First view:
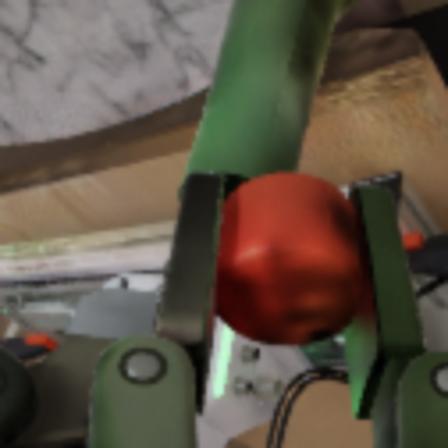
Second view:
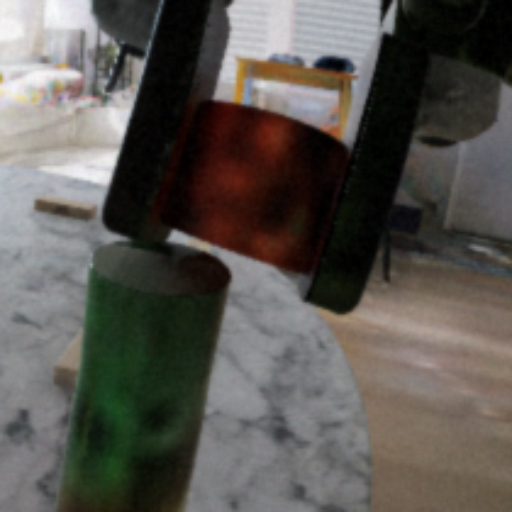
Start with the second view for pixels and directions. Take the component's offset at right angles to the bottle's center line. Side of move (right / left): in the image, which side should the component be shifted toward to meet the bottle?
Left
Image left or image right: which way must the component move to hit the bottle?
Image left
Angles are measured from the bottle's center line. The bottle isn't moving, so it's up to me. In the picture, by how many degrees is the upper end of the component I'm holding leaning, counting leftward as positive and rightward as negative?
-10°
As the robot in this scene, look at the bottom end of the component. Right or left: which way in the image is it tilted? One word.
left
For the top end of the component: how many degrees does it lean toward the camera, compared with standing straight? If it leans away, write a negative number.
-15°
